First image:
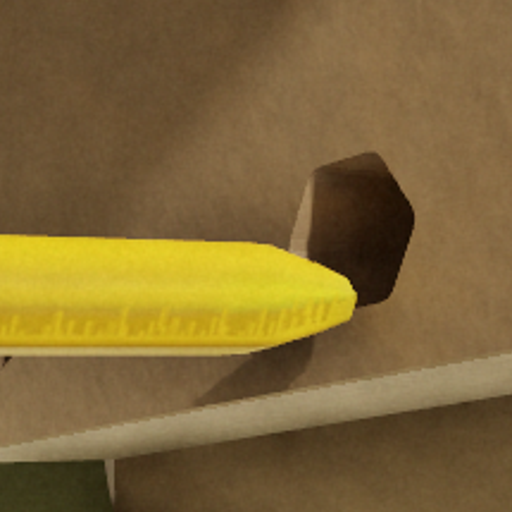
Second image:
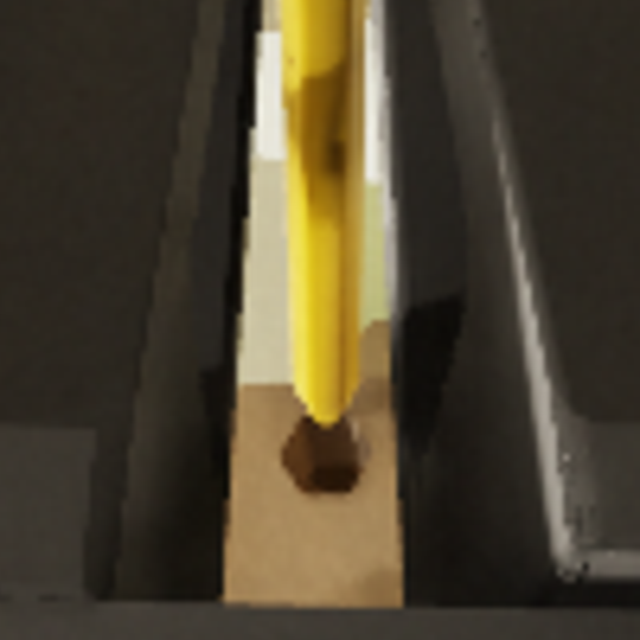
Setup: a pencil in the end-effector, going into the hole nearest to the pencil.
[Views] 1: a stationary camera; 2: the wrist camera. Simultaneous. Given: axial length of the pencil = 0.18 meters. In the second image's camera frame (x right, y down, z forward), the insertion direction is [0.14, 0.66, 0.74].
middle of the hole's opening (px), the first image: (350, 233)
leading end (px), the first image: (343, 300)
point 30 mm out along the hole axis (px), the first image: (12, 213)
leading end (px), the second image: (326, 414)
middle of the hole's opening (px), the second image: (325, 453)
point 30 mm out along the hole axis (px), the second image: (294, 321)
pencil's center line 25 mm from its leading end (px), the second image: (325, 304)
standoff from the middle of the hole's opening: 1 mm
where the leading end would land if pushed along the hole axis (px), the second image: (327, 418)
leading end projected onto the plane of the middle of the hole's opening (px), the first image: (352, 301)
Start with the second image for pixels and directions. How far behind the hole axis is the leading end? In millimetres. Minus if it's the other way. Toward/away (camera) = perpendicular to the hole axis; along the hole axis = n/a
5
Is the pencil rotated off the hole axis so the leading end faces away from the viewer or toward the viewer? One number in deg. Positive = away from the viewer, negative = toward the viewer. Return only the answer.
2
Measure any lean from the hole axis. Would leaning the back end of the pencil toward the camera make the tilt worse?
Yes
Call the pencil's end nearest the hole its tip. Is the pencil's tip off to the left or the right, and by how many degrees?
The left, 6°
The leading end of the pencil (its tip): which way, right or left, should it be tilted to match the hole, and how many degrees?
Right, 6°
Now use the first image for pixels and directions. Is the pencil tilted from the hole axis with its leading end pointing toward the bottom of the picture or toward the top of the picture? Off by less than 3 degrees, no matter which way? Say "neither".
neither
